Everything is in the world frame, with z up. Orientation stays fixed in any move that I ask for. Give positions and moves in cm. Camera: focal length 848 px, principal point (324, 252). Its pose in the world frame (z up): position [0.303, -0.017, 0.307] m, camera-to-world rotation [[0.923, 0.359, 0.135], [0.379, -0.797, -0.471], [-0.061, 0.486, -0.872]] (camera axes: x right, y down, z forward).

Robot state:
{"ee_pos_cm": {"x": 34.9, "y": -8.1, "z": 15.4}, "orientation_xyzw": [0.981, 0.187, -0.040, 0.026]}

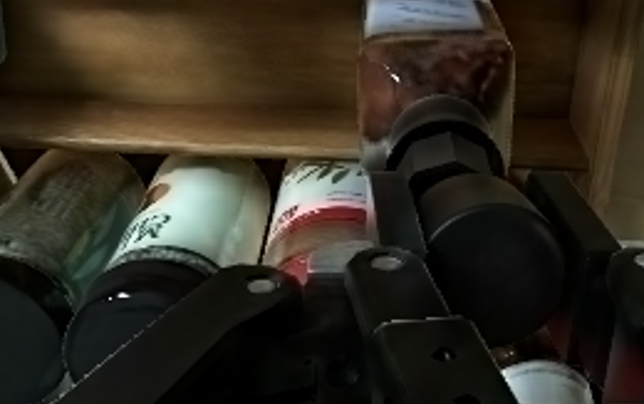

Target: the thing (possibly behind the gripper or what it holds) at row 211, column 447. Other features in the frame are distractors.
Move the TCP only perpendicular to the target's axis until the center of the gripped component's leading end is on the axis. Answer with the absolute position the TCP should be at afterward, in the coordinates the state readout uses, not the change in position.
{"x": 34.5, "y": -8.1, "z": 15.4}
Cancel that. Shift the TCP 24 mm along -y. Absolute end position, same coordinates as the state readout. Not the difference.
{"x": 34.9, "y": -10.5, "z": 15.4}
